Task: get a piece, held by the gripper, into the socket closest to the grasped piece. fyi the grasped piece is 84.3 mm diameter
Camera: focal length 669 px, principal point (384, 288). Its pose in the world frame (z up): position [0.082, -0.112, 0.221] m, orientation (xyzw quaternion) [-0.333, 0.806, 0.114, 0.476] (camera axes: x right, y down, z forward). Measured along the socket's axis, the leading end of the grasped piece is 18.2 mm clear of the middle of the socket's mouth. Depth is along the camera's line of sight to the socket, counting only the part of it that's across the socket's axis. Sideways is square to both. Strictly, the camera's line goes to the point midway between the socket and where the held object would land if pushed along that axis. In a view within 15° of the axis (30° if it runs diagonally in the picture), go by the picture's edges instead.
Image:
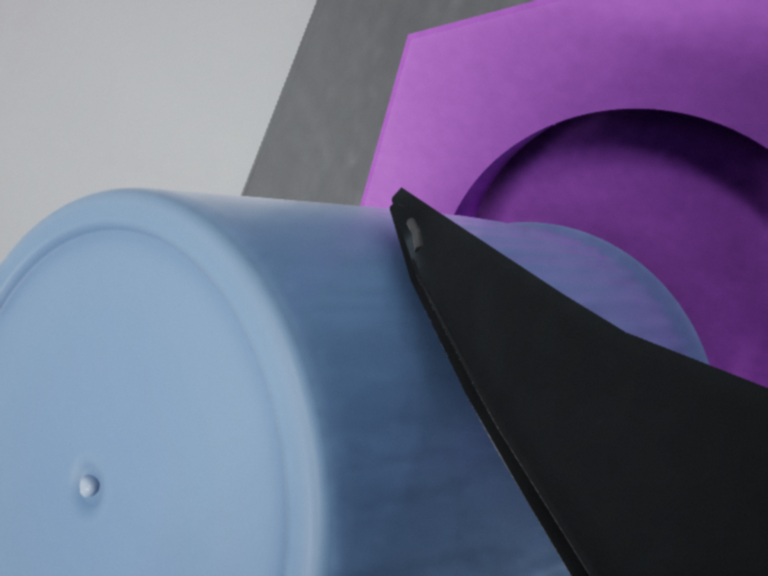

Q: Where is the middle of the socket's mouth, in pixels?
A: (618, 309)

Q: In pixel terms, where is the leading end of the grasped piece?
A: (514, 405)

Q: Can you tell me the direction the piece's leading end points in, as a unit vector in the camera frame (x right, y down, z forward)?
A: [0.54, 0.07, 0.84]

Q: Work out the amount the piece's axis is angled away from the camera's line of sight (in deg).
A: 22°

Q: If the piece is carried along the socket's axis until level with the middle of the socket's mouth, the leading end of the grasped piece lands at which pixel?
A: (535, 373)

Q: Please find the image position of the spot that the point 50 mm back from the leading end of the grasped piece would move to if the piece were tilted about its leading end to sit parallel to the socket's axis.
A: (428, 542)

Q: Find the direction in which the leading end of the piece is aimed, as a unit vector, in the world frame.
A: [0.36, 0.25, -0.90]

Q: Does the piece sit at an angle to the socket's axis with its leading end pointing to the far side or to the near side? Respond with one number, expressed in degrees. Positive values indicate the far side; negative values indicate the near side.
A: 17

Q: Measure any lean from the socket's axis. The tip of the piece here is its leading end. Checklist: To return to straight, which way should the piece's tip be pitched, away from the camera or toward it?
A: The tip should be pitched 17° toward the camera.

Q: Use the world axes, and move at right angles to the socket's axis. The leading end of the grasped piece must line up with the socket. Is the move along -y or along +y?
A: -y

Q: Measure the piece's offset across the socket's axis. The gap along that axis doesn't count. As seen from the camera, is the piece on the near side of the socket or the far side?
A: far

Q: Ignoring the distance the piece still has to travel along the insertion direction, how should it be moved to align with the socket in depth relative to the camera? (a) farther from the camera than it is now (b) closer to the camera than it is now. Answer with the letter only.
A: b

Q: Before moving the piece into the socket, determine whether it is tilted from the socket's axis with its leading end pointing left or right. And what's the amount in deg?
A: right, 15°

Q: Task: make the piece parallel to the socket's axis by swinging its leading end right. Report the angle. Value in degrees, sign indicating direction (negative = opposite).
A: -15

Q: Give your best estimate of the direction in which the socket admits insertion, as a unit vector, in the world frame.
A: [0.63, 0.00, -0.78]
